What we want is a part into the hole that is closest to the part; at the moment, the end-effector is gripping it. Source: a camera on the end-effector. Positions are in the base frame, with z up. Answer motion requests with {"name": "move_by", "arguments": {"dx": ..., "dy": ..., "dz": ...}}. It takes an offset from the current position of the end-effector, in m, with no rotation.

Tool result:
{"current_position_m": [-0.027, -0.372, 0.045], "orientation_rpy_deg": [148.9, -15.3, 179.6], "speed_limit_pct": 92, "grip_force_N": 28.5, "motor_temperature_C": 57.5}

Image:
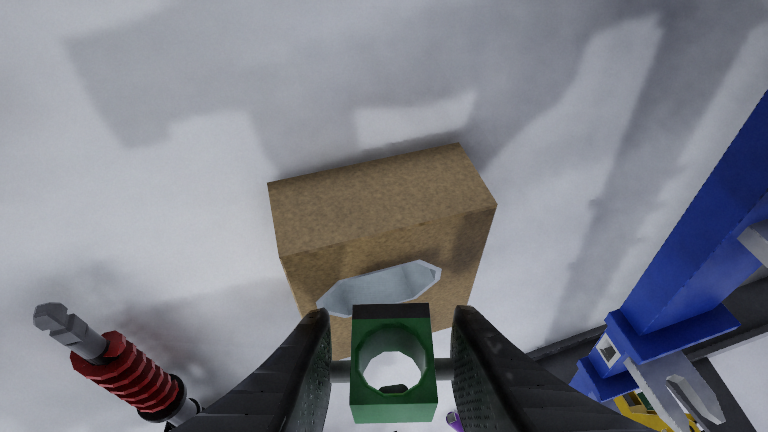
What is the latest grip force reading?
28.5 N

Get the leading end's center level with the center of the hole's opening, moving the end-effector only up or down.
{"name": "move_by", "arguments": {"dx": 0.000, "dy": 0.000, "dz": -0.010}}

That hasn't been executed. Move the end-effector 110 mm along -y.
{"name": "move_by", "arguments": {"dx": 0.000, "dy": -0.110, "dz": 0.000}}
